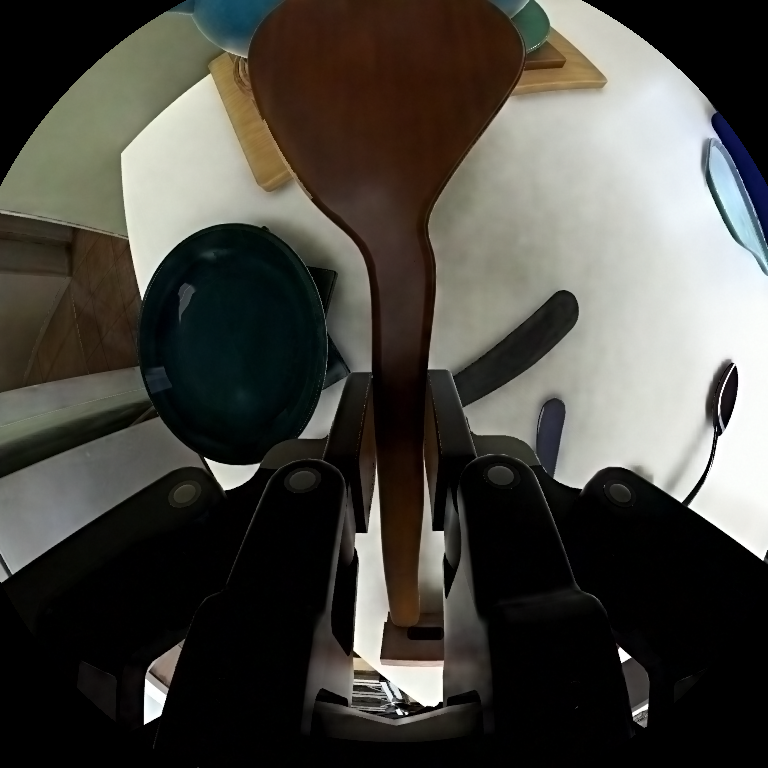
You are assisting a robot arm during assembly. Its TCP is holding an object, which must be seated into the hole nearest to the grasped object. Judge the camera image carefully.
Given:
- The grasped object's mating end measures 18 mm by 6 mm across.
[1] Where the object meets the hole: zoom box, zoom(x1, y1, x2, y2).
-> zoom(340, 540, 470, 670)
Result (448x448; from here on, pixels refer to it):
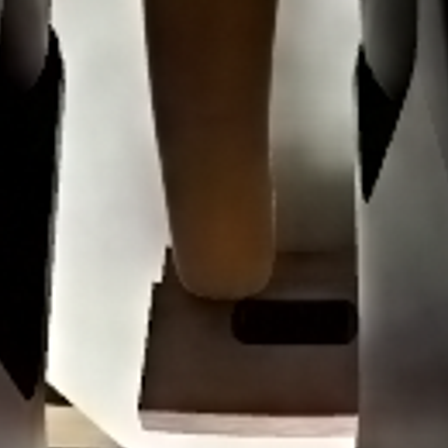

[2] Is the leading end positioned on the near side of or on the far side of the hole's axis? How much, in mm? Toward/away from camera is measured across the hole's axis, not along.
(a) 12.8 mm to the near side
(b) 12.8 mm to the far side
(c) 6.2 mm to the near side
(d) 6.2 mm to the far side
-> d

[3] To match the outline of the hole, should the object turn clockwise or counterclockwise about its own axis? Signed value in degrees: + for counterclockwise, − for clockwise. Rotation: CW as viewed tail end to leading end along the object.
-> -3

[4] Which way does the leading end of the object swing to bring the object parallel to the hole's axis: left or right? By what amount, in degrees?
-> 0°
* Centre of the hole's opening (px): (295, 322)
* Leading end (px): (224, 288)
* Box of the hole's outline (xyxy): [241, 302, 348, 342]
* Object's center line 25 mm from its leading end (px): (224, 248)
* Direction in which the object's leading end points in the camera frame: [0.05, 0.90, 0.43]
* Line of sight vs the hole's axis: 17°
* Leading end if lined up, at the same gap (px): (295, 321)
